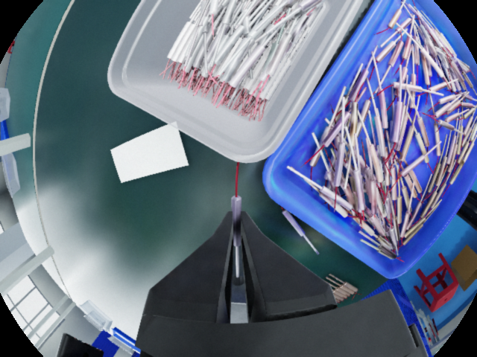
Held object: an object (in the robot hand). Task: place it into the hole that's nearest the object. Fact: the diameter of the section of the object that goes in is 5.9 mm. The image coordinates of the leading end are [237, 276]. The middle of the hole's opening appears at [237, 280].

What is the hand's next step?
It's lined up and straight, so slide it straight in.
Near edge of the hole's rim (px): [237, 285]
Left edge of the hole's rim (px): [230, 280]
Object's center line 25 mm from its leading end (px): [237, 255]
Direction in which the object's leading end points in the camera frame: [0.01, 0.94, 0.35]
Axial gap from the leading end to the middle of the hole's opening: 7.1 mm
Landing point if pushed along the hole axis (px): [237, 282]
